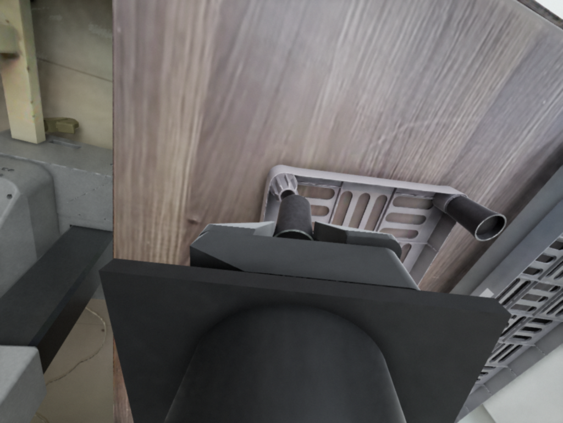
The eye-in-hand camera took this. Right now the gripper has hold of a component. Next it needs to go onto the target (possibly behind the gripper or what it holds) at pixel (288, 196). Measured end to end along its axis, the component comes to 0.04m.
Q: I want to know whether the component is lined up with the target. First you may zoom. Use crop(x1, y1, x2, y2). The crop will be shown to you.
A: crop(260, 150, 360, 250)
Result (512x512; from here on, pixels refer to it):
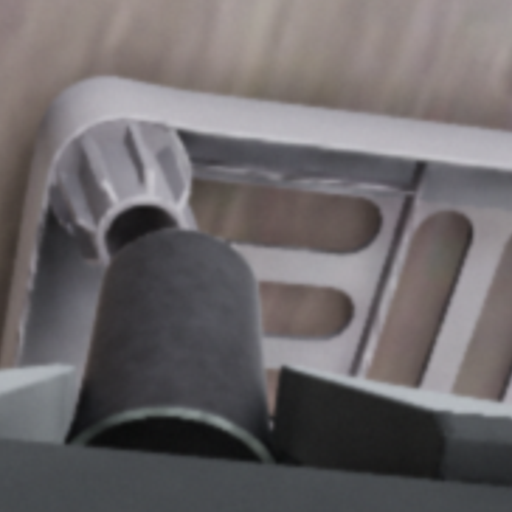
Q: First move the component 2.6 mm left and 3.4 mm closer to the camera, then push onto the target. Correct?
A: Not yet. Swing the component's tail end 15° right and 4° closer to the camera, pivoting on its leading end. Then make that move, and guide it straight on.
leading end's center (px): [180, 288]
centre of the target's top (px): [143, 240]
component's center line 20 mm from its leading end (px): [174, 381]
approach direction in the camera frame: [-0.14, -0.51, 0.85]
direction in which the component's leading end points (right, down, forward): [0.08, -0.63, 0.77]
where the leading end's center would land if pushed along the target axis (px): [166, 252]
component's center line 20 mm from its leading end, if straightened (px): [209, 362]
